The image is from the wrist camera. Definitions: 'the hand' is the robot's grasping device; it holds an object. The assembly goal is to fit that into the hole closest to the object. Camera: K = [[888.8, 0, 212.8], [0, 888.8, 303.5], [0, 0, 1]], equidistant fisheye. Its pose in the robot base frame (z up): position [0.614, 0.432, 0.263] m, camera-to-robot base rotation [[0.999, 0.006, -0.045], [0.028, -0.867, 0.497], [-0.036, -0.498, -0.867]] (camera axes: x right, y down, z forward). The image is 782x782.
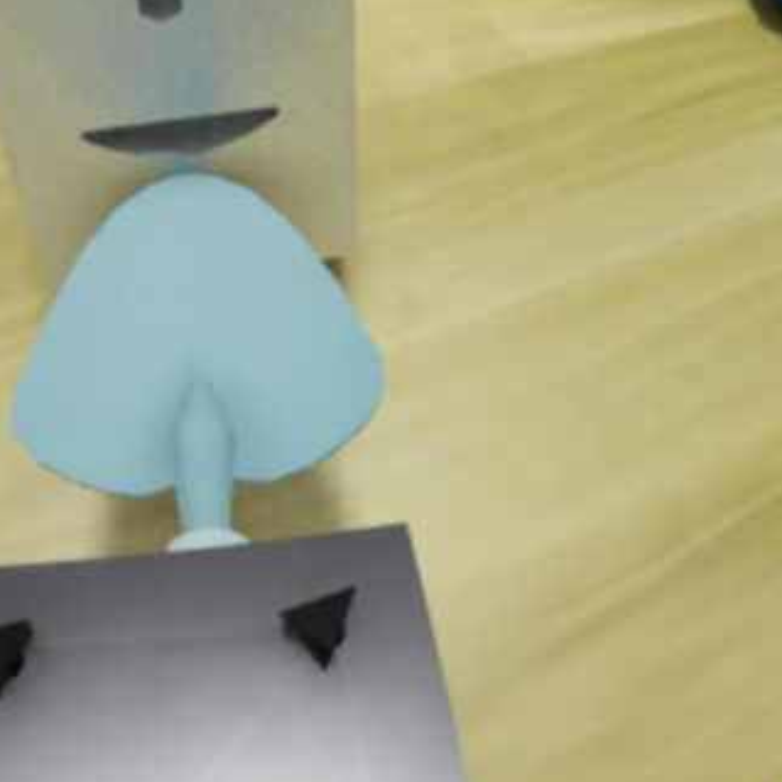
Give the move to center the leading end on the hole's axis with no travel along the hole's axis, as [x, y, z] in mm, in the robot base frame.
[0.4, 3.0, 11.8]
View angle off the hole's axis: 35.1°
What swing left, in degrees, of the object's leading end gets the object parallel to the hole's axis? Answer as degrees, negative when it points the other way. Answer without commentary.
-0.5
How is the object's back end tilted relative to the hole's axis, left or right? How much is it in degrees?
0.5° right
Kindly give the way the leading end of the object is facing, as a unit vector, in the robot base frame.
[-0.11, 0.97, -0.22]
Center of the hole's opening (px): (182, 137)
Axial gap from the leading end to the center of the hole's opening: 0.3 mm
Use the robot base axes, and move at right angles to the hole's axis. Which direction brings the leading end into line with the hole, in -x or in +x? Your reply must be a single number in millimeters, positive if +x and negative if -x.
0.4
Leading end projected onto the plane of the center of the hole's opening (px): (182, 176)
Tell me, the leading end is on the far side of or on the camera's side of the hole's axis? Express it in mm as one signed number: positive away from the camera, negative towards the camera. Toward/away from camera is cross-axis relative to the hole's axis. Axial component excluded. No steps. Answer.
12.1
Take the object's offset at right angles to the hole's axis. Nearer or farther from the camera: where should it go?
nearer
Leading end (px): (182, 177)
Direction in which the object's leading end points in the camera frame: [-0.07, -0.73, 0.68]
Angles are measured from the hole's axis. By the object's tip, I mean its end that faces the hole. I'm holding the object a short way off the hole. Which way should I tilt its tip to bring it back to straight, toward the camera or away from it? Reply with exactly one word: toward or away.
away
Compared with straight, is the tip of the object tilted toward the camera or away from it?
The tip is tilted 1.5° toward the camera.
